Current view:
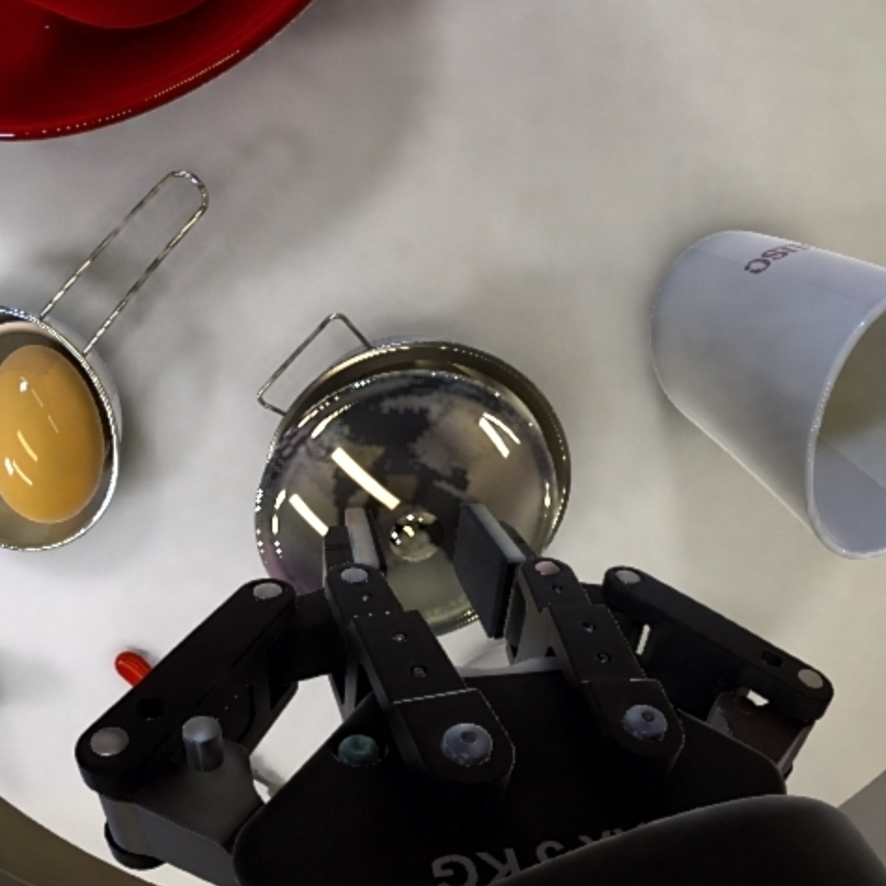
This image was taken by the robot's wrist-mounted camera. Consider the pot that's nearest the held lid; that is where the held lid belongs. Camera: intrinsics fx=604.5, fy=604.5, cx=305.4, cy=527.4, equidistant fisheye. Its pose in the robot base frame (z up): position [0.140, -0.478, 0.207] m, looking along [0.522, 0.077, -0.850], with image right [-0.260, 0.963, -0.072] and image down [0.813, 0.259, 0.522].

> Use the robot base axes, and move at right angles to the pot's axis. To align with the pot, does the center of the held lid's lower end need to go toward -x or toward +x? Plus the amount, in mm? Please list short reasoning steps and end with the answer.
Move to the right ≈ 4.4 mm, along [-0.48, 0.87, 0.00]
Move further from the camera ≈ -0.6 mm, along [0.87, 0.48, 0.00]
x: 4.4 × -0.48 + -0.6 × 0.87 = -2.6 mm
Final answer: -x, 2.6 mm

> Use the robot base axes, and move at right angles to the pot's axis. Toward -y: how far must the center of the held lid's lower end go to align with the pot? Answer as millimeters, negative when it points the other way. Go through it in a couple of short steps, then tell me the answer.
Move to the right ≈ 4.4 mm, along [-0.48, 0.87, 0.00]
Move further from the camera ≈ -0.6 mm, along [0.87, 0.48, 0.00]
y: 4.4 × 0.87 + -0.6 × 0.48 = 3.5 mm
Final answer: -3.5

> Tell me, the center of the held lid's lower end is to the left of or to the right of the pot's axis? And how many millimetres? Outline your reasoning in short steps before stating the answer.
Leading end at [411, 521], pot at [421, 493]
Gap along the axis ≈ 14.3 mm
Pushed straight on, it lands at [407, 497]
Its miss has a component of 14.1 px to the left
Scale that way ≈ 3.17 px/mm
Offset = 14.1 / 3.17 = 4.4 mm
Final answer: left, 4.4 mm

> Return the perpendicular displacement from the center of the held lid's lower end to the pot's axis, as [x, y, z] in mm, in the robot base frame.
[-2.7, 3.6, 0.0]

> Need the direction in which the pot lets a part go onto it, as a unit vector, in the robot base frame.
[0.00, 0.00, -1.00]

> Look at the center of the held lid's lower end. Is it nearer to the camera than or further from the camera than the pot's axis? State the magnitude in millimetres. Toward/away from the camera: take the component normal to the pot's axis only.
further, 0.6 mm

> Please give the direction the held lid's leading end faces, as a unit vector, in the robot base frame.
[0.06, -0.10, -0.99]

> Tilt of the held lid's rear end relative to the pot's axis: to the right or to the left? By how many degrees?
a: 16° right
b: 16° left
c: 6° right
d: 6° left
c

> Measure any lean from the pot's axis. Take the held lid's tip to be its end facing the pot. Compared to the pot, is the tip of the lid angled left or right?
Left.

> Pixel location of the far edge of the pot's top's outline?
[439, 613]

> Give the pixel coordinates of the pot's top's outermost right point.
[572, 467]

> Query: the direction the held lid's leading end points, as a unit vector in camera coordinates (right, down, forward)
[-0.04, -0.50, 0.87]

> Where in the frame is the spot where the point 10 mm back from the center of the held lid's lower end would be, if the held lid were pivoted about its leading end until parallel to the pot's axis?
[413, 539]

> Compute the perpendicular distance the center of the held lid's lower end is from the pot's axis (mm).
4.5 mm
